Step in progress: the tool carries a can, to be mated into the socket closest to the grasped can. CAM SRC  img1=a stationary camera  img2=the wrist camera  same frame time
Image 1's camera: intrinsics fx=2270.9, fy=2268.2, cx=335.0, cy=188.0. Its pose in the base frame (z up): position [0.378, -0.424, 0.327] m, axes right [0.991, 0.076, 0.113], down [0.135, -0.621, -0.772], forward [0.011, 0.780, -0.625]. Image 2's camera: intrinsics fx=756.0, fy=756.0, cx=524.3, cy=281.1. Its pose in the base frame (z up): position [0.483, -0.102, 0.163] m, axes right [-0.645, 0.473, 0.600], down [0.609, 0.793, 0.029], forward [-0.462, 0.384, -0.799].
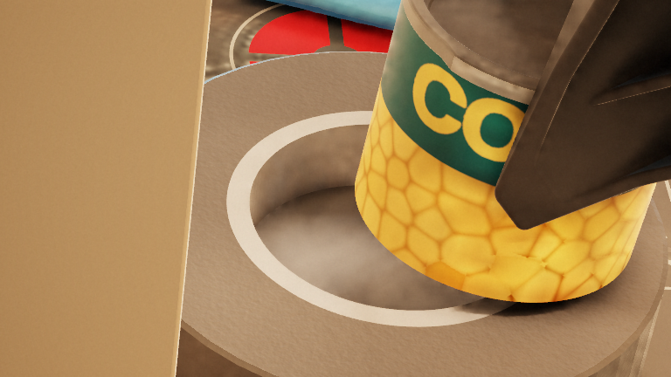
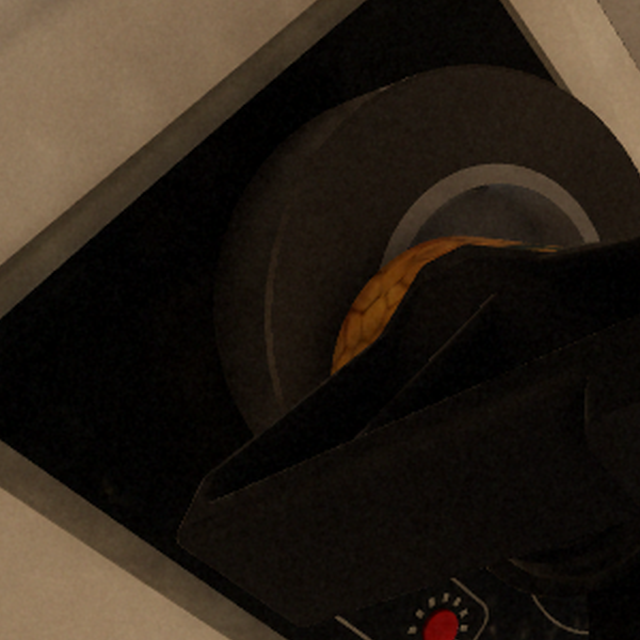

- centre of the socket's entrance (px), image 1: (393, 212)
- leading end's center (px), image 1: (494, 211)
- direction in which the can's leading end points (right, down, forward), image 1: [-0.18, 0.79, 0.58]
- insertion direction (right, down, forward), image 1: [-0.11, 0.77, 0.63]
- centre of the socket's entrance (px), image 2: (506, 308)
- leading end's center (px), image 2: (456, 366)
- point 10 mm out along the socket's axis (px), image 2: (528, 310)
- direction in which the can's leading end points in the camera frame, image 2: [-0.58, -0.11, 0.81]
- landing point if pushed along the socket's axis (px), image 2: (447, 364)
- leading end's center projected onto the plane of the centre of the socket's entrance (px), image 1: (491, 226)
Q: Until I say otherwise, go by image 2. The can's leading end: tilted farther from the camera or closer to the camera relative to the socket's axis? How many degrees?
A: 0 degrees
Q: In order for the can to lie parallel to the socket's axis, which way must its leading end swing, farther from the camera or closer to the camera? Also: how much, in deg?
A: 0 degrees
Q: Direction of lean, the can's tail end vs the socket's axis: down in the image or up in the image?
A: down
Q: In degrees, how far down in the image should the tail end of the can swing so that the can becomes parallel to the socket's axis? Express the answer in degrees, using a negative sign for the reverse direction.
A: -5
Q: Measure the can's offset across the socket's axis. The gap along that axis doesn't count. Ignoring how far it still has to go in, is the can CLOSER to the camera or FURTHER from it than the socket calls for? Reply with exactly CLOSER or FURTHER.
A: CLOSER
